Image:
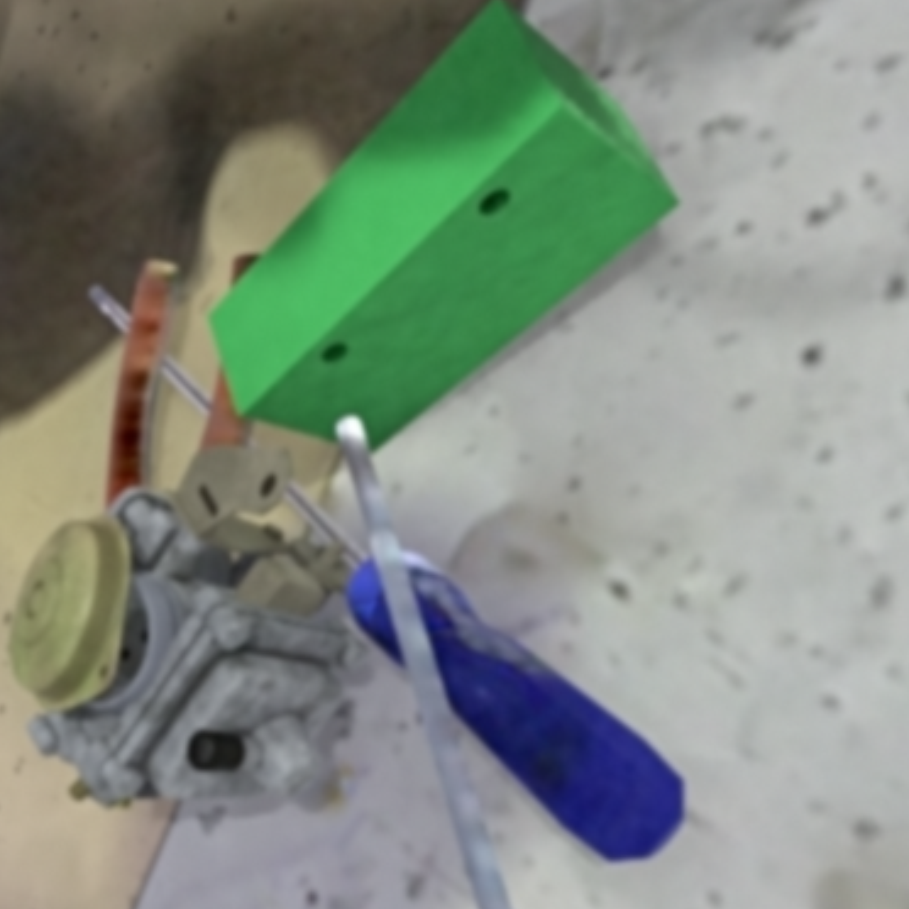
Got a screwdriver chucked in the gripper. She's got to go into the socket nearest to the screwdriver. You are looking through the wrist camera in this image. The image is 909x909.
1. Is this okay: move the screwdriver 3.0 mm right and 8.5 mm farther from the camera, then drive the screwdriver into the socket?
No. Tilt the screwdriver's rear end 4 deg right and 9 deg farther from the camera, pivoting on its leading end. Then make that move, and guide it straight in.
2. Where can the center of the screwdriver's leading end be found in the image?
(347, 423)
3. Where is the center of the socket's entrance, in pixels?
(334, 352)
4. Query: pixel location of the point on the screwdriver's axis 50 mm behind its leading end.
(398, 605)
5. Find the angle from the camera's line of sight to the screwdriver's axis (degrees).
50 deg
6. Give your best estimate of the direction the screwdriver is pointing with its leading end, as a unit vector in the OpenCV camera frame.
[-0.17, -0.83, 0.53]
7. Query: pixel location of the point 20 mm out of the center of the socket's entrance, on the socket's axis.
(359, 416)
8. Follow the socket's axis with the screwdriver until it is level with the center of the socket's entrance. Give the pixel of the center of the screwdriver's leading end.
(315, 337)
